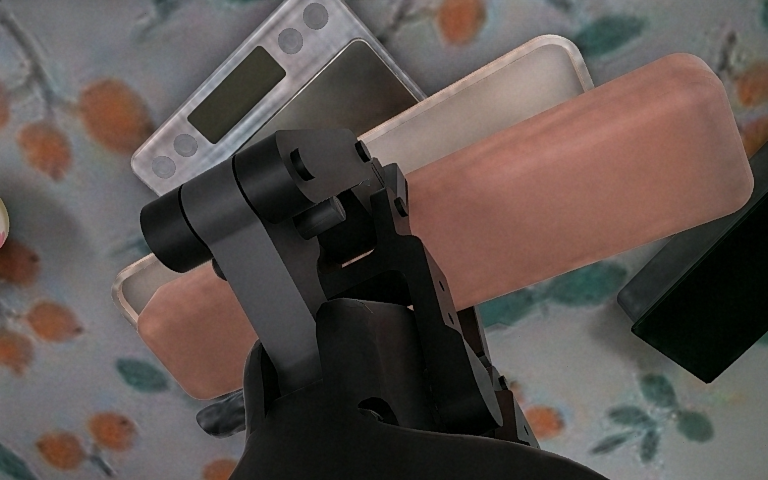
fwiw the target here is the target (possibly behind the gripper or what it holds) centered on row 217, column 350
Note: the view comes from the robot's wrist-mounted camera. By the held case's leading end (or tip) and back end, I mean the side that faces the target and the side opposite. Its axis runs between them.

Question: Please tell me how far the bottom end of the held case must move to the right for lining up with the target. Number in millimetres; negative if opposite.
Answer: -19.2
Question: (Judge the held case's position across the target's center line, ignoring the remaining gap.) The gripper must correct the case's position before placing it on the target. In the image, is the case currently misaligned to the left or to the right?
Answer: To the right
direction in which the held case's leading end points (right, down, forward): [0.15, -0.48, 0.86]
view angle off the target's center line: 21°
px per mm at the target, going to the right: 2.6
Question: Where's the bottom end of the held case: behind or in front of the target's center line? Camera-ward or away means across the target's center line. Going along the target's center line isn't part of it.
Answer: in front
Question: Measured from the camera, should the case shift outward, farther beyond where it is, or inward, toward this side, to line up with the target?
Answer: Outward
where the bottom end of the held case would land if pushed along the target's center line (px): (398, 203)
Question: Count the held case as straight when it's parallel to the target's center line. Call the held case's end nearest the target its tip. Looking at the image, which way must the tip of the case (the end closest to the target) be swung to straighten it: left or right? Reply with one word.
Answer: left
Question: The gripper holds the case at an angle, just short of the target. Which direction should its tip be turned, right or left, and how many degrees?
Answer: Left, 11 degrees
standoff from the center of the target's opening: 39.7 mm
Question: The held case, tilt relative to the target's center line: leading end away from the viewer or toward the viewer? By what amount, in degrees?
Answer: 5° toward
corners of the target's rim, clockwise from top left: (107, 288), (563, 33), (609, 142), (175, 369)
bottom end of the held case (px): (406, 244)
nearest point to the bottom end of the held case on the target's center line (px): (349, 260)
